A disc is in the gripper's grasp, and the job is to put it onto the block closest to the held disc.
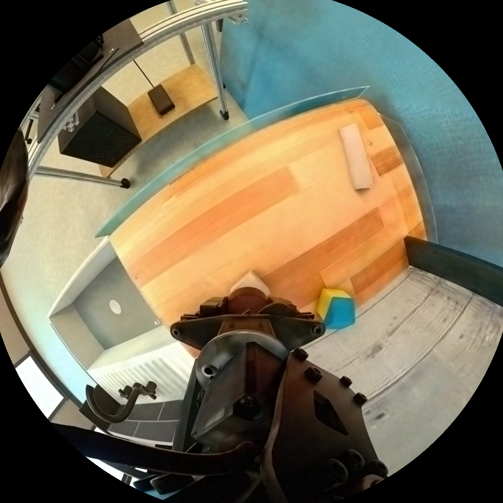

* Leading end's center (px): (247, 303)
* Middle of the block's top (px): (250, 293)
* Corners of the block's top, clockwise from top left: (229, 292), (251, 273), (270, 293), (249, 311)
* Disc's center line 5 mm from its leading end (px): (247, 306)
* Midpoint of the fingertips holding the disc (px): (248, 308)
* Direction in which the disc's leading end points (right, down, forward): [-0.02, -0.33, 0.94]
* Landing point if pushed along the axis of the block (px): (247, 299)
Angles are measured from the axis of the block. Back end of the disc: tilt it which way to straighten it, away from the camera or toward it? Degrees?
Toward the camera, 8°
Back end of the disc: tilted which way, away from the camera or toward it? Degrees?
Away from the camera, 8°
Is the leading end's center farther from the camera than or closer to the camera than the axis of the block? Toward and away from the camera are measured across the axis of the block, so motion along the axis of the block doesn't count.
Farther
